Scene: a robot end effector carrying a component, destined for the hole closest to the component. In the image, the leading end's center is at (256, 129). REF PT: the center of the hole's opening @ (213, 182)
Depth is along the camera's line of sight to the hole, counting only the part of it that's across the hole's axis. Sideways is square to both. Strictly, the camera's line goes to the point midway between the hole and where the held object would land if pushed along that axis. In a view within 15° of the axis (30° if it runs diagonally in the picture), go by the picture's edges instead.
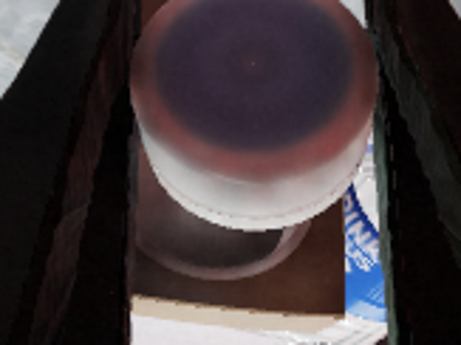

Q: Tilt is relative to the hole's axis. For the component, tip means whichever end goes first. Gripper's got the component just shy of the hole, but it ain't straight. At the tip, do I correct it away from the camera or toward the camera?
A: Toward
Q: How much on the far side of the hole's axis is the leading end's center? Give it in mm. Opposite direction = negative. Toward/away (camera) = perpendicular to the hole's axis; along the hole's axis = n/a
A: -1.7
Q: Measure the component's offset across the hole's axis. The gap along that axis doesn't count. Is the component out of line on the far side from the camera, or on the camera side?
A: On the camera side, 1.7 mm.
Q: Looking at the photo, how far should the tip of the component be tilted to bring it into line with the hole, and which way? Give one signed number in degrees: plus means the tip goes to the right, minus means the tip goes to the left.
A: -13.1°
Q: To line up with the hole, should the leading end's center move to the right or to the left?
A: Left
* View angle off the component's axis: 24.0°
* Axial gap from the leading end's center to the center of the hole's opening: 27.4 mm
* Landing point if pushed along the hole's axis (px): (214, 193)
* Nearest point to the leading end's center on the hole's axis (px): (254, 116)
